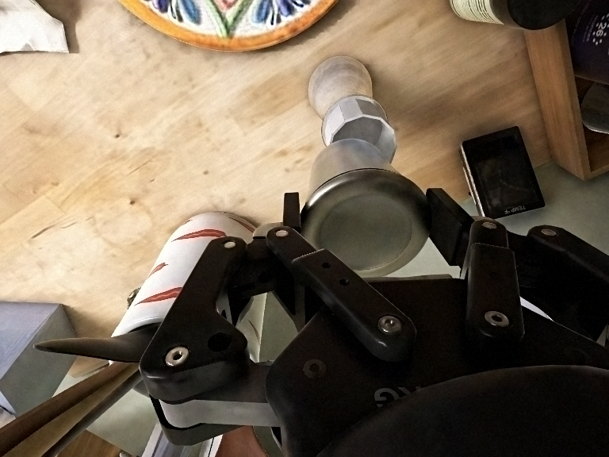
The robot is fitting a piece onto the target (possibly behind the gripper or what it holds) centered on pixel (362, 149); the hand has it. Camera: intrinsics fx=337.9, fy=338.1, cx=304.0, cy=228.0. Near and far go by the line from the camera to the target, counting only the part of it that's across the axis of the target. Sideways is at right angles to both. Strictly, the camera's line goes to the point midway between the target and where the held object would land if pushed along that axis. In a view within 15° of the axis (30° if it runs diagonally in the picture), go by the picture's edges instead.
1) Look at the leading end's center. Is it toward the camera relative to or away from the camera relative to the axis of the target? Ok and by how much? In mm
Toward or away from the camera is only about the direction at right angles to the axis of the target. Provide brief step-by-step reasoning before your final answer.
Leading end at (348, 174), target at (362, 149)
Gap along the axis ≈ 4.7 mm
Pushed straight on, it lands at (347, 171)
Its miss has a component of 16.3 px away from the camera
Scale that way ≈ 1.47 px/mm
Offset = 16.3 / 1.47 = 11.1 mm
So: 11.1 mm away
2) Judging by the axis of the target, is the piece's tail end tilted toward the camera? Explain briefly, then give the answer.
If it were straight, the piece would be seen about 25° from end-on
It's seen about 28° from end-on
Its tail end leans 28 - 25 = 3° away from the camera, so its leading end points toward the camera
So: no
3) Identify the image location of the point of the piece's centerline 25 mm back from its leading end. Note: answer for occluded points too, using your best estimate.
(353, 195)
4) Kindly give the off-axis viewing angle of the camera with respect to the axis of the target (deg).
22
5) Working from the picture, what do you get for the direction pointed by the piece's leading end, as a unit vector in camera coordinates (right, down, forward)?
[-0.03, -0.59, 0.81]
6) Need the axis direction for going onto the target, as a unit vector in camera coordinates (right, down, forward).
[0.00, -0.55, 0.83]
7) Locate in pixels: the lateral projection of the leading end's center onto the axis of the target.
(363, 152)
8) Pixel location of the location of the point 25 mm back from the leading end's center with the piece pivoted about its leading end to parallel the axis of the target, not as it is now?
(352, 193)
